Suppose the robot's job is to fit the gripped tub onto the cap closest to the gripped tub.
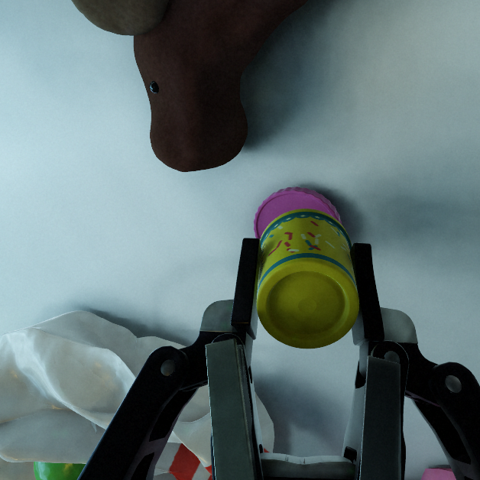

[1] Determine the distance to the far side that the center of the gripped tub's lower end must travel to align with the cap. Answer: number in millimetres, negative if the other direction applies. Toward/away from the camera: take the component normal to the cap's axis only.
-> 5.1
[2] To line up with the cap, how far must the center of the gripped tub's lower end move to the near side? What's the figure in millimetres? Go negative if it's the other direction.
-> -5.1
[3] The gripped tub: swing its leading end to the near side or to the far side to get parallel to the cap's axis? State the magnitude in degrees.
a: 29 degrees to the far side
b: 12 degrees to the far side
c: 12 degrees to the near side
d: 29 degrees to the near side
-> c
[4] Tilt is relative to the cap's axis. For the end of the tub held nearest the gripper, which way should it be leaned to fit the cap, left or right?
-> left
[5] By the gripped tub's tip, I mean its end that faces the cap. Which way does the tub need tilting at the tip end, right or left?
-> Right
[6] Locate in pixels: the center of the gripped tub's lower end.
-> (304, 251)
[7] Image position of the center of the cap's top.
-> (296, 231)
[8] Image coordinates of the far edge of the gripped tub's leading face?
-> (288, 289)
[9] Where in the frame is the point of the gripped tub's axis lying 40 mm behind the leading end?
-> (306, 296)
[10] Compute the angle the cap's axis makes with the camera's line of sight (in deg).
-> 32 degrees
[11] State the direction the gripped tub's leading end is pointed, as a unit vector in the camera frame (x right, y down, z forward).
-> [0.05, -0.28, 0.96]
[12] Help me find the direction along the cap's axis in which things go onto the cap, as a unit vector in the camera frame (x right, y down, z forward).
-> [0.29, -0.39, 0.88]
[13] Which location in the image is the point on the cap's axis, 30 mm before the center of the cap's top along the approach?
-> (281, 259)
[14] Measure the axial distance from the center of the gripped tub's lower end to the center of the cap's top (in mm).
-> 22.4 mm
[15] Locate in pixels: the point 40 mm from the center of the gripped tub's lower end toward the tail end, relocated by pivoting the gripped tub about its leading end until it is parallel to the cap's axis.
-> (282, 305)
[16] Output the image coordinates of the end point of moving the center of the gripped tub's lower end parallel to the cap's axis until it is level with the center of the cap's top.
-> (312, 231)
